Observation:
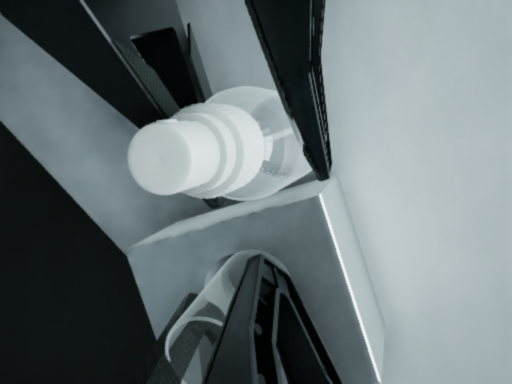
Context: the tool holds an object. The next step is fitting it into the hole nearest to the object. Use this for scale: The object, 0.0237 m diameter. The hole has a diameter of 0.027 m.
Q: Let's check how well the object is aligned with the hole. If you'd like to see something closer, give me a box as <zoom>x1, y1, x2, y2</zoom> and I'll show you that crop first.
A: <zoom>120, 134, 370, 384</zoom>
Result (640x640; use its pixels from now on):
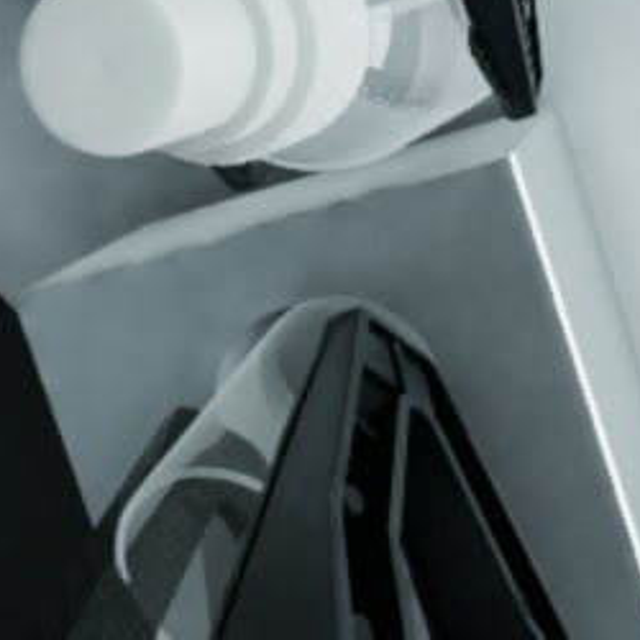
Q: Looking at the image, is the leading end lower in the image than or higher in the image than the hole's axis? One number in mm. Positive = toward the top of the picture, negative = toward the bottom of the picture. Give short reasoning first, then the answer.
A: Leading end at (349, 384), hole at (314, 407)
Gap along the axis ≈ 4.5 mm
Pushed straight in, it lands at (358, 373)
Its miss has a component of 39.1 px toward the top of the picture
Scale that way ≈ 7.47 px/mm
Offset = 39.1 / 7.47 = 5.2 mm
So: 5.2
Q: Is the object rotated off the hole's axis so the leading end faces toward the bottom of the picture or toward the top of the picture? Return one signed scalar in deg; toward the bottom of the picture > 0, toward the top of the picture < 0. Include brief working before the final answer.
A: Leading end at (349, 384)
30 mm back along its center line: (261, 517)
If it were straight, that would be at (271, 482)
The difference has a component of 36.9 px toward the bottom of the picture
At about 9.18 px/mm, that's 36.9 / 9.18 = 4.0 mm
Its rear end leans asin(4.0 / 30) = 8° that way, so its leading end points toward the top of the picture
So: -8
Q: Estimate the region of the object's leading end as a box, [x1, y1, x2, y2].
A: [259, 295, 442, 470]
